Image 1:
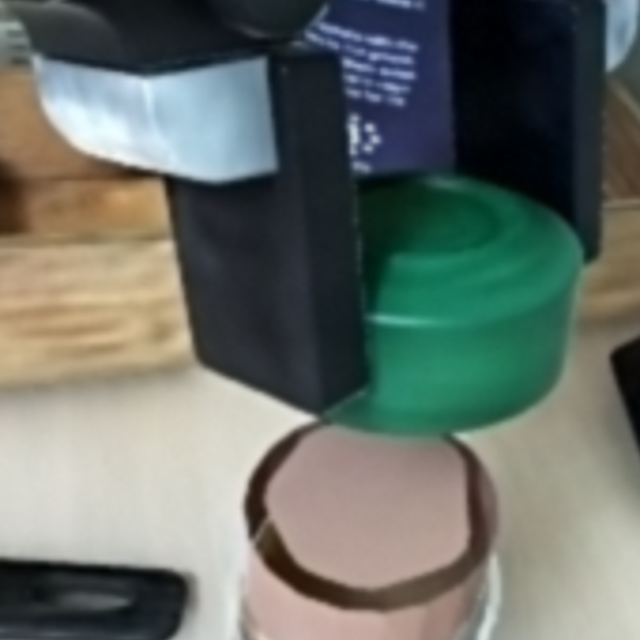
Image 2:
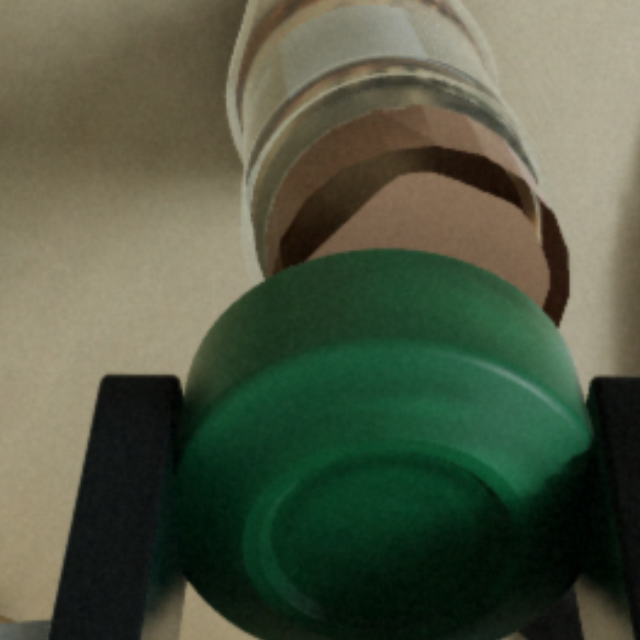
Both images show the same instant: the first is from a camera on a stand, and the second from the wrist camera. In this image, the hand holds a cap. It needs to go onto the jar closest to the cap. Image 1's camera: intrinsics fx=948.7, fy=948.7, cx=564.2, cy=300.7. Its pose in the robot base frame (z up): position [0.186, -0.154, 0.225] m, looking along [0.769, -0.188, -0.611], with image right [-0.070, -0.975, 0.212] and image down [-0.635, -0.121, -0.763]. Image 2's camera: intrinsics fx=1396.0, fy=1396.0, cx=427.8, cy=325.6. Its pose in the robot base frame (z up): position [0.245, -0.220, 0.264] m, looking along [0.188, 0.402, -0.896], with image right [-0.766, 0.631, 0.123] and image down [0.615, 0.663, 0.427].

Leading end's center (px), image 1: (415, 344)
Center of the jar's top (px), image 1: (374, 495)
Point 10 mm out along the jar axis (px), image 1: (380, 448)
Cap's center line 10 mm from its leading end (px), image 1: (417, 278)
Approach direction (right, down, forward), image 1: [-0.21, 0.76, 0.61]
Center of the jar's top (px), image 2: (425, 296)
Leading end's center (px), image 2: (383, 412)
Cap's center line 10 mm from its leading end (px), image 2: (385, 478)
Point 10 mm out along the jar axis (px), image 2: (436, 333)
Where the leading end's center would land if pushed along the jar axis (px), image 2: (364, 317)
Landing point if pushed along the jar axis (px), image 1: (397, 459)
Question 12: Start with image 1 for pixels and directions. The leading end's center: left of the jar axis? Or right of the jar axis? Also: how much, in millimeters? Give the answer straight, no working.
3 mm right
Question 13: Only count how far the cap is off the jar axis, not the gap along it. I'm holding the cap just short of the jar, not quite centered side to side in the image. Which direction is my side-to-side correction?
Leftward.
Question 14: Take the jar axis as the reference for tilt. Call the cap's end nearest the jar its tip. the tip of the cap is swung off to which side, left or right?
right
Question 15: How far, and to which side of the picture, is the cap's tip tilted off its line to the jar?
6° to the right
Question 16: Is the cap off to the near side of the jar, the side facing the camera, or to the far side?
far
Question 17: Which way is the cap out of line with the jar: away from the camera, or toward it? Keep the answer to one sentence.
It is out of line away from the camera.
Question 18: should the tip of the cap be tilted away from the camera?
yes
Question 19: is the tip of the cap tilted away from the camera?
no
